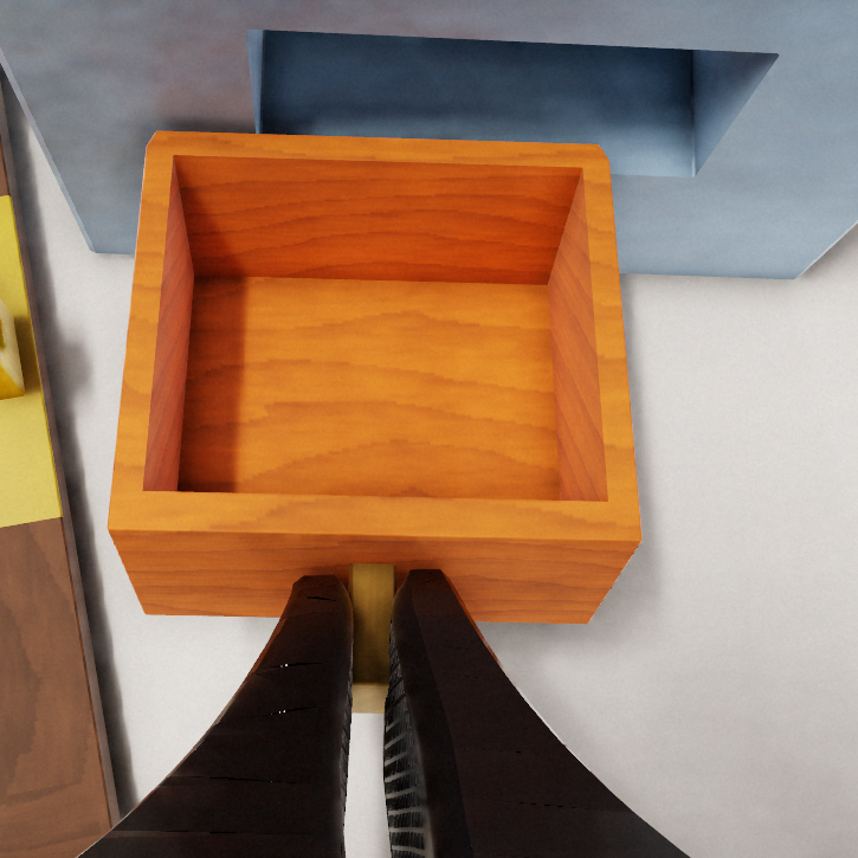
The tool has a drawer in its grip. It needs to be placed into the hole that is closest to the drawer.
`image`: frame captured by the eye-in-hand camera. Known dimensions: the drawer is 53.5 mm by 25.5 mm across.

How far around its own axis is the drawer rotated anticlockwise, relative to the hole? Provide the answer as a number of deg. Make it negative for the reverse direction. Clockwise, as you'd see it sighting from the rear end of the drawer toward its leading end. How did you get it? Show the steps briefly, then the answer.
Across its leading end, its midline runs from (165, 198) to (581, 210)
Matched to the hole, that would run from (165, 196) to (581, 212)
So it's rolled about 1° anticlockwise
Answer: +1
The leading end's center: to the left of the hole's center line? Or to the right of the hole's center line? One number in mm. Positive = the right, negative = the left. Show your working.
Leading end at (374, 204), hole at (494, 111)
Gap along the axis ≈ 4.4 mm
Pushed straight in, it lands at (375, 171)
Its miss has a component of 118.1 px to the left
Scale that way ≈ 8.31 px/mm
Offset = 118.1 / 8.31 = 14.2 mm
Answer: -14.2
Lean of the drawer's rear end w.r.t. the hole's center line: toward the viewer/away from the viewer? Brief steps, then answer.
If it were straight, the drawer would be seen about 65° from end-on
It's seen about 50° from end-on
Its rear end leans 65 - 50 = 15° toward the viewer, so its leading end points away from the viewer
Answer: Toward
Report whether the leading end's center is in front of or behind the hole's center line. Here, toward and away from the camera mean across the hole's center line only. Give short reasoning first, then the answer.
Leading end at (374, 204), hole at (494, 111)
Gap along the axis ≈ 4.4 mm
Pushed straight in, it lands at (375, 171)
Its miss has a component of 59.4 px away from the viewer
Scale that way ≈ 4.18 px/mm
Offset = 59.4 / 4.18 = 14.2 mm
Answer: Behind
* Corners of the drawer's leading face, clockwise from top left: (151, 126), (603, 140), (563, 270), (177, 259)
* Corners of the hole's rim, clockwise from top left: (245, 28), (780, 53), (694, 177), (258, 159)
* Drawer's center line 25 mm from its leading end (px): (373, 375)
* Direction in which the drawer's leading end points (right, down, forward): [0.01, -0.93, 0.37]
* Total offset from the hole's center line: 20.1 mm
